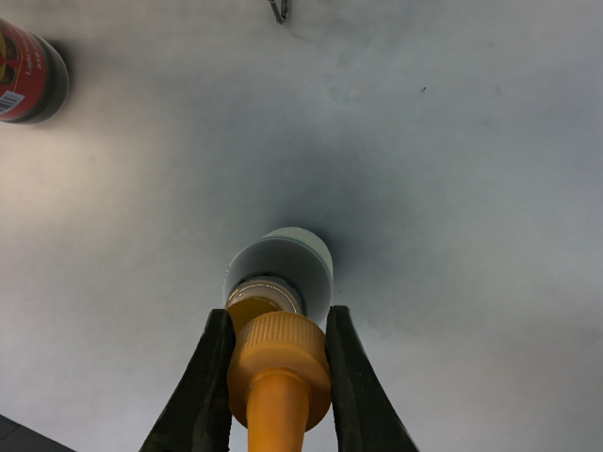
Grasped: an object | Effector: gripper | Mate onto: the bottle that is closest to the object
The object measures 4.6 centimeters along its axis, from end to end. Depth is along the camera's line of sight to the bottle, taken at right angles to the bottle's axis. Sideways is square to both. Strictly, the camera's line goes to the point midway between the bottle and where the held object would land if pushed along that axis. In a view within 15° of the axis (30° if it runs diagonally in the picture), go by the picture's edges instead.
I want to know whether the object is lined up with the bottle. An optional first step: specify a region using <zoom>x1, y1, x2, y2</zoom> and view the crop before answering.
<zoom>100, 182, 370, 452</zoom>
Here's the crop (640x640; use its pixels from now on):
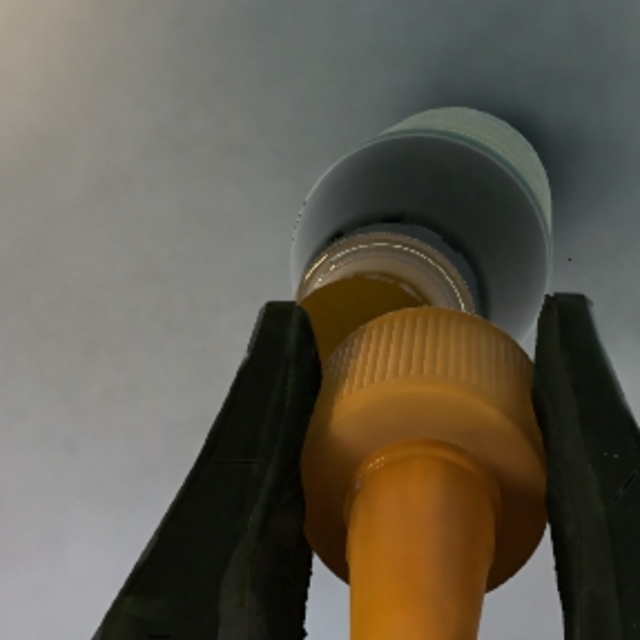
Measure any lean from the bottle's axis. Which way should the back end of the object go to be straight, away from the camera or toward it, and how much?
Toward the camera, 8.3 degrees.
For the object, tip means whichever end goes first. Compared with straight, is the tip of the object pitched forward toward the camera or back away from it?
The tip is pitched forward toward the camera.
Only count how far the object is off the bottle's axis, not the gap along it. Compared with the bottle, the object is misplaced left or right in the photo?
Right
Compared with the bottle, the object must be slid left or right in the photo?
Left
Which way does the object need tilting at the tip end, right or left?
Right
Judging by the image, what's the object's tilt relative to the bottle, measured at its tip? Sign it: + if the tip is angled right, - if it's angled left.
-8.3°
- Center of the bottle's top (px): (361, 361)
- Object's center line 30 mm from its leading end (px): (418, 567)
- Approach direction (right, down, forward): [0.07, -0.07, 1.00]
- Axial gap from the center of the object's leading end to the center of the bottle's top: 14 mm
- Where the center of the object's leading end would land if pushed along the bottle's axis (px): (442, 375)
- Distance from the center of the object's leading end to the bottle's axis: 12 mm
